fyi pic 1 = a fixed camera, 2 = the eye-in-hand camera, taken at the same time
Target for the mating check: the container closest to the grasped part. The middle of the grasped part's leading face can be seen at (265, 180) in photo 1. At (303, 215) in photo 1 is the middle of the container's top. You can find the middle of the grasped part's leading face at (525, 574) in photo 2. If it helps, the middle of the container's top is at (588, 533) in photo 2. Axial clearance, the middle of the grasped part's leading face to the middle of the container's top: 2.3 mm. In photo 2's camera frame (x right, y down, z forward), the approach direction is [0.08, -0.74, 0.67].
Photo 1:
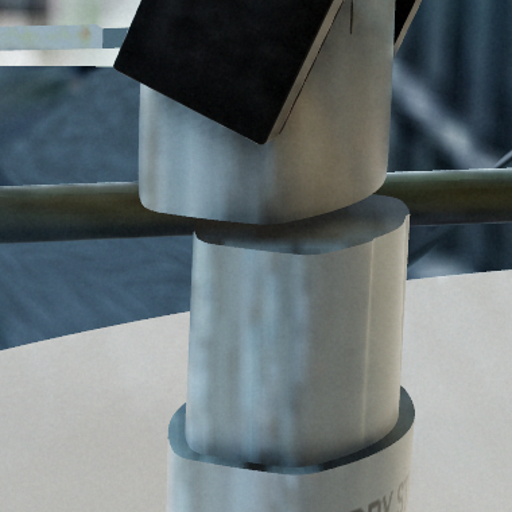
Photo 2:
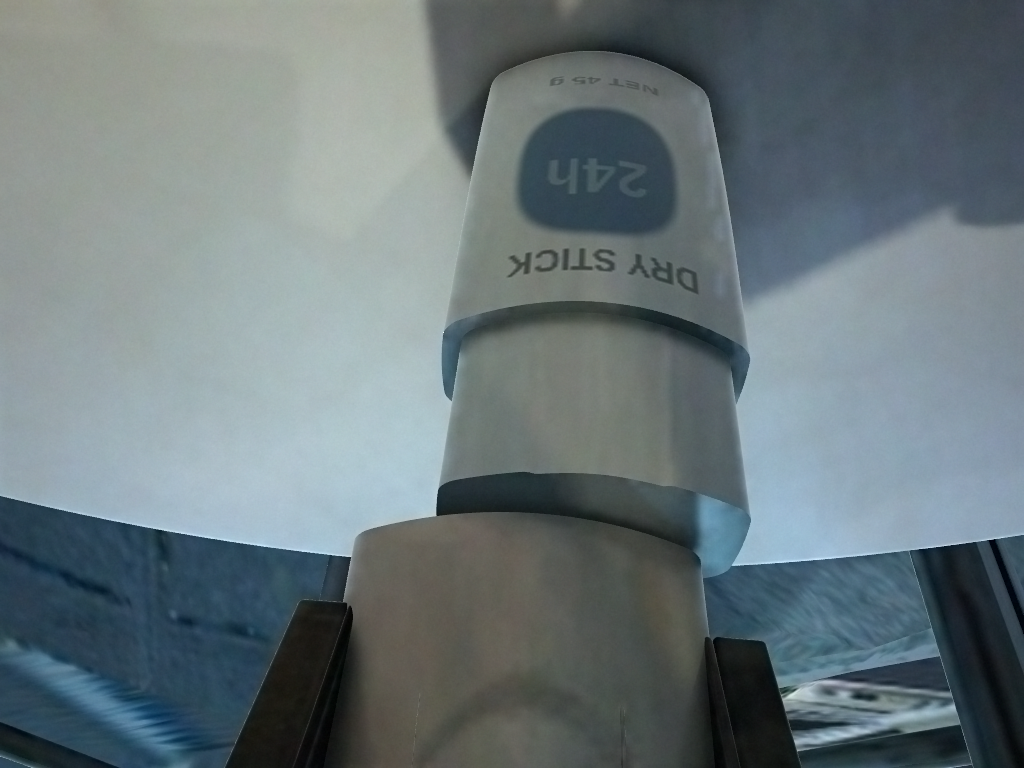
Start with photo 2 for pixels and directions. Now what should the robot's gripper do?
Move the grasped part 8.0 mm to the right and 7.5 mm nearer to the camera. Then slide it straight on.
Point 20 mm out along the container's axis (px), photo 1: (311, 60)
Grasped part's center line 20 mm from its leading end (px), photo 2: (516, 725)
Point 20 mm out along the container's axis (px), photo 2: (585, 685)
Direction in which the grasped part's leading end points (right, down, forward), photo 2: [0.06, -0.74, 0.67]
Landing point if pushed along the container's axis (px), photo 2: (526, 559)
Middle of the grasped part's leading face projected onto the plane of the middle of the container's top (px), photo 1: (264, 197)
